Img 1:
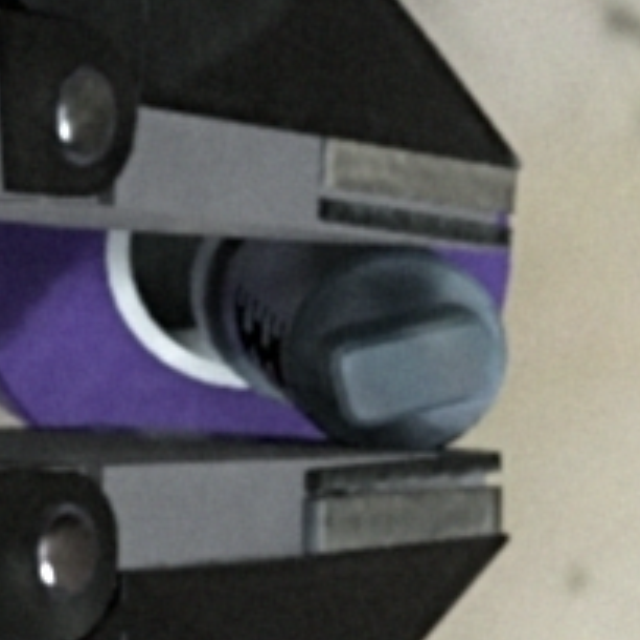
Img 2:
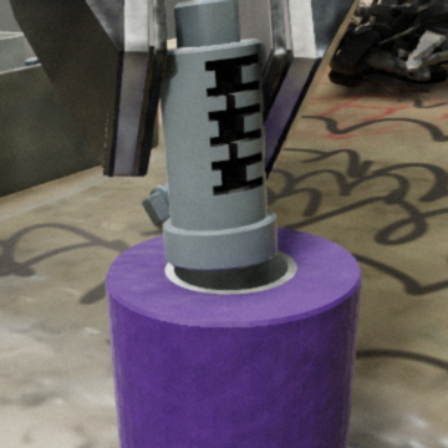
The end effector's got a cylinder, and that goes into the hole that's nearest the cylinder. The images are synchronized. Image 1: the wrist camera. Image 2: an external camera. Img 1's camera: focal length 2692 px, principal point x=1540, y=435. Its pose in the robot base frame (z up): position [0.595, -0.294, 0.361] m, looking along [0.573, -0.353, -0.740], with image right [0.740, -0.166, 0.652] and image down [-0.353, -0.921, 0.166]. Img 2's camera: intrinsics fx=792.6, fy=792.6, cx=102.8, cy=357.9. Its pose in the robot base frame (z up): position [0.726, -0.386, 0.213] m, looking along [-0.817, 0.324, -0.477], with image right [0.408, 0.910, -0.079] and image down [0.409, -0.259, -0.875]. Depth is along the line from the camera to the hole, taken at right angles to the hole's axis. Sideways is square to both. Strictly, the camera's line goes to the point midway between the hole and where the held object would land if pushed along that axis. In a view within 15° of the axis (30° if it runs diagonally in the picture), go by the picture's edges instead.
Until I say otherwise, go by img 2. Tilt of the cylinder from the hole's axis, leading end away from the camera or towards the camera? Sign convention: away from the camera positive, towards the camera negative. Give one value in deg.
-6
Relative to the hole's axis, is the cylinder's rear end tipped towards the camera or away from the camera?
away
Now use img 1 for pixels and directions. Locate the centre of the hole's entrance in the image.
x=254, y=253
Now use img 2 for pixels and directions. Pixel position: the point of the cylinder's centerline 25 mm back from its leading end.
x=208, y=53
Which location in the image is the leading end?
x=220, y=255
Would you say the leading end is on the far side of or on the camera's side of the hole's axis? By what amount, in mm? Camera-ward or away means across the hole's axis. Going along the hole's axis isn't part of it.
camera's side, 3.1 mm
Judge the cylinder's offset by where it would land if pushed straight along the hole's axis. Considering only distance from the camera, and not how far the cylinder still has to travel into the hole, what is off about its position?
It is too close to the camera
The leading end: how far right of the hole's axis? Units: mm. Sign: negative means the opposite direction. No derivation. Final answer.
-1.2
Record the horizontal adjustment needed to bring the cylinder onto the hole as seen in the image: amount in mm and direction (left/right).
1.2 mm right
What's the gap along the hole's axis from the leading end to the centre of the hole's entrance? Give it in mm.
2.9 mm
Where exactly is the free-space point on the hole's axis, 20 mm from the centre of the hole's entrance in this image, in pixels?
x=229, y=118
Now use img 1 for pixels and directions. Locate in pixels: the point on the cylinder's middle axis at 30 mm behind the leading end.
x=415, y=368
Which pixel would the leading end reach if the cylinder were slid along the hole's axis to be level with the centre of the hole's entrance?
x=297, y=282
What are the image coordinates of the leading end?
x=311, y=287
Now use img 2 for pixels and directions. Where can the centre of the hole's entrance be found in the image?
x=230, y=267
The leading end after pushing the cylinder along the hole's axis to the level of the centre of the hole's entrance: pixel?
x=221, y=276
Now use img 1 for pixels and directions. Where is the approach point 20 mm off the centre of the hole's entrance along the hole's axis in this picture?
x=352, y=292
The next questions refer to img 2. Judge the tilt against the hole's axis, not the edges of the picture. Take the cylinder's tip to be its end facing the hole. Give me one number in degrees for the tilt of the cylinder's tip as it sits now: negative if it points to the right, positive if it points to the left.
-3°
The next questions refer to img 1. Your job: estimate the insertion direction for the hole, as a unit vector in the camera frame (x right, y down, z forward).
[-0.65, -0.17, 0.74]
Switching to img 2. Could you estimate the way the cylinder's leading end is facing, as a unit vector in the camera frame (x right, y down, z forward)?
[0.12, 0.92, 0.38]
